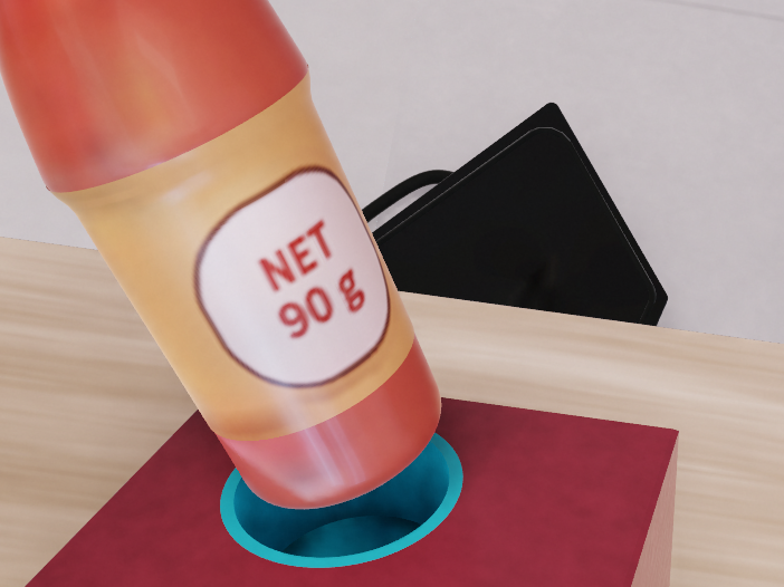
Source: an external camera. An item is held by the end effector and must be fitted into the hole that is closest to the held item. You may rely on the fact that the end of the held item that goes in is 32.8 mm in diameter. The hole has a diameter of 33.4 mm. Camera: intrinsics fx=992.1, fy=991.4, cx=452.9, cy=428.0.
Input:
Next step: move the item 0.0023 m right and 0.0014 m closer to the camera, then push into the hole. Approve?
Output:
Not yet. That move goes the wrong way. Swing the item's rear end 15 degrees right and 4 degrees closer to the camera, pivoting on its leading end. Shift the item 0.0023 m left and 0.0014 m closer to the camera. Then guide it straight in.
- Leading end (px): (350, 448)
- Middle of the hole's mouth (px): (341, 484)
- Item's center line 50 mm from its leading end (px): (191, 146)
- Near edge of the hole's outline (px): (354, 555)
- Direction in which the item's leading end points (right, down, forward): [0.35, 0.77, 0.53]
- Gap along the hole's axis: 0.0053 m
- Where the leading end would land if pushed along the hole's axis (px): (355, 476)
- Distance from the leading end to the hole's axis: 0.0027 m
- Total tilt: 16 degrees
